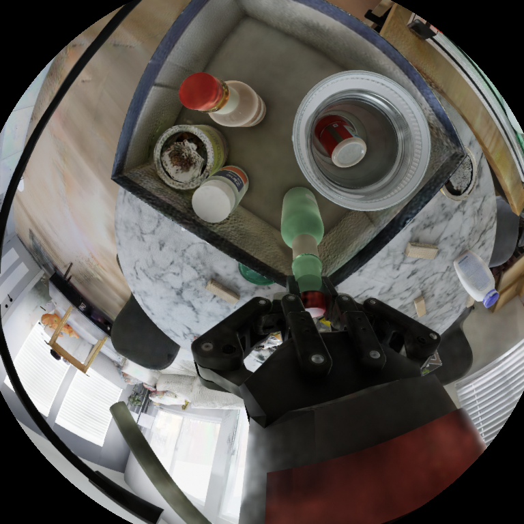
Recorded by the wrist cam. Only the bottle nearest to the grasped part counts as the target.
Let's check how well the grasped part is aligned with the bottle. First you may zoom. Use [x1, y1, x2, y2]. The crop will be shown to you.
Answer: [240, 250, 340, 350]
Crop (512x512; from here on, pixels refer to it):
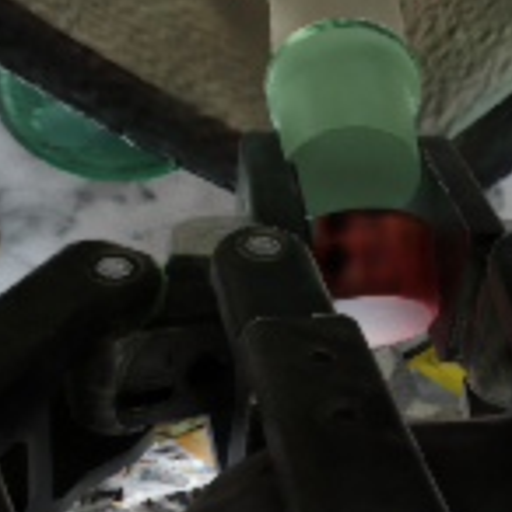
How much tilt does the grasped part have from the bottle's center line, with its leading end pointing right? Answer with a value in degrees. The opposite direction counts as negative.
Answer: -2
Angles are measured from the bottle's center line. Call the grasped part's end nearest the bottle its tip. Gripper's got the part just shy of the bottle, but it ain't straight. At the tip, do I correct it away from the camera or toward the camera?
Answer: Away
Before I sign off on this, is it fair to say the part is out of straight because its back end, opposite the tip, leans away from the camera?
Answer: Yes
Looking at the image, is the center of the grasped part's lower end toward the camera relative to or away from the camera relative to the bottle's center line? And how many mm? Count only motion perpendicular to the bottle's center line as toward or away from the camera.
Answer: away, 6.4 mm
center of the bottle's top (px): [350, 179]
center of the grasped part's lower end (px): [355, 243]
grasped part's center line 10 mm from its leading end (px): [360, 303]
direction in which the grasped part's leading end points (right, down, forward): [0.03, -0.80, 0.59]
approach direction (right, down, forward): [0.12, -0.61, 0.78]
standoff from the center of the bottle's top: 7.4 mm
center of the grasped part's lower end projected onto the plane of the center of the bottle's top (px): [352, 208]
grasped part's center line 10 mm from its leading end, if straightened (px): [358, 293]
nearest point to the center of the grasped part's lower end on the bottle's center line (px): [353, 214]
